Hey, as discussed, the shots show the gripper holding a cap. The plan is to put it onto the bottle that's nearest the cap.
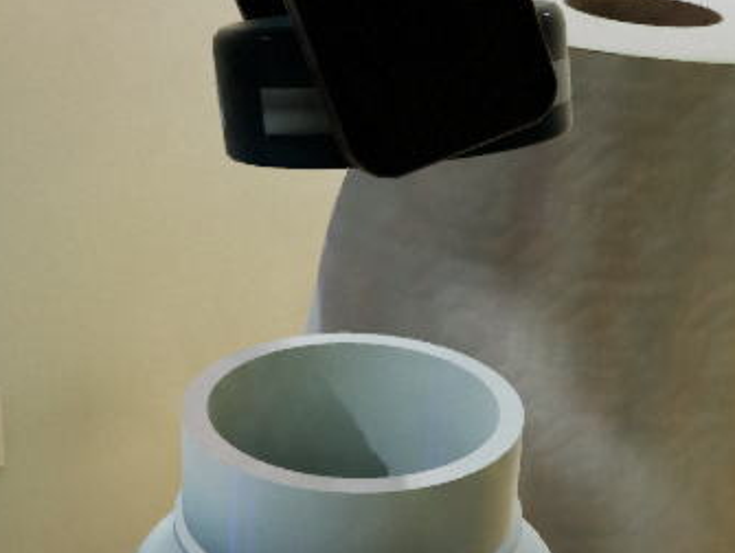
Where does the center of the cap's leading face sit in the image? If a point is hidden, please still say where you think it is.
(401, 138)
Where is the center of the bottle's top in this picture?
(355, 403)
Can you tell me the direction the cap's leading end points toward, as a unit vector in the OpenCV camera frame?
[0.07, 0.96, 0.26]
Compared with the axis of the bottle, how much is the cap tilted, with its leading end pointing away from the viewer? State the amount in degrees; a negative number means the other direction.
-8
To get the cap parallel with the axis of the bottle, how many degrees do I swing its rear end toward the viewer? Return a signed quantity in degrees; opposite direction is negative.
8
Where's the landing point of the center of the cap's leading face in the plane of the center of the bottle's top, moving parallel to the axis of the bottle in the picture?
(390, 334)
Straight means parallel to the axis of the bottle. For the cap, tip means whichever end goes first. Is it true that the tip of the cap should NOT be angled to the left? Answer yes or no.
no
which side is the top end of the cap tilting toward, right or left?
left
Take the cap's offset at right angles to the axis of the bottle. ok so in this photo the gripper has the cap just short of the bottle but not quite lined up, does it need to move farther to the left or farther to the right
farther to the left
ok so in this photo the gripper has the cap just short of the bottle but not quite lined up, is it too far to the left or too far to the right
too far to the right
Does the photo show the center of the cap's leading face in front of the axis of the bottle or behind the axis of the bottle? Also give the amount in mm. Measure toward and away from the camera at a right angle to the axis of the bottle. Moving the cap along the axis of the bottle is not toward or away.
Behind, 18.0 mm
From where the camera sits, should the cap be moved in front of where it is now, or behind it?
in front
